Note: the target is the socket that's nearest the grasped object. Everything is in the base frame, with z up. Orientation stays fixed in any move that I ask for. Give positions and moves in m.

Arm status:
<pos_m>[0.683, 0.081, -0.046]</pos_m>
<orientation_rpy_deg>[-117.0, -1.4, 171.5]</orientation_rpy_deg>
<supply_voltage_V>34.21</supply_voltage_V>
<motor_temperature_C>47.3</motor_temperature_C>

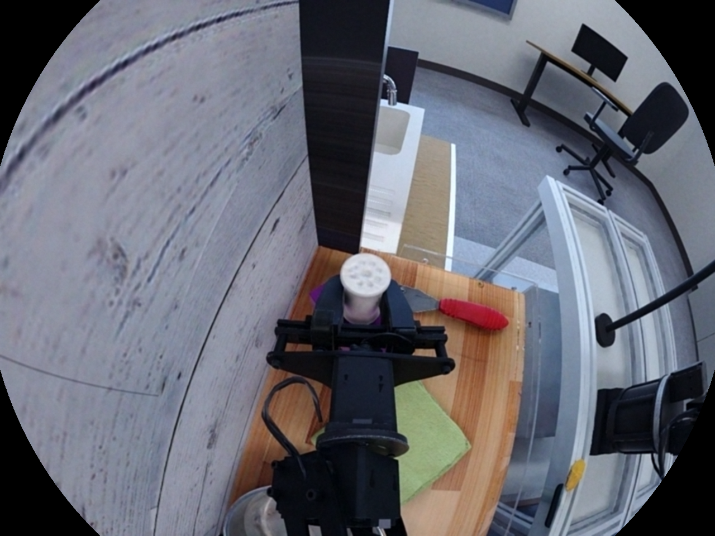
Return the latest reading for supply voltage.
34.21 V
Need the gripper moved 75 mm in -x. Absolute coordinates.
[0.608, 0.081, -0.046]
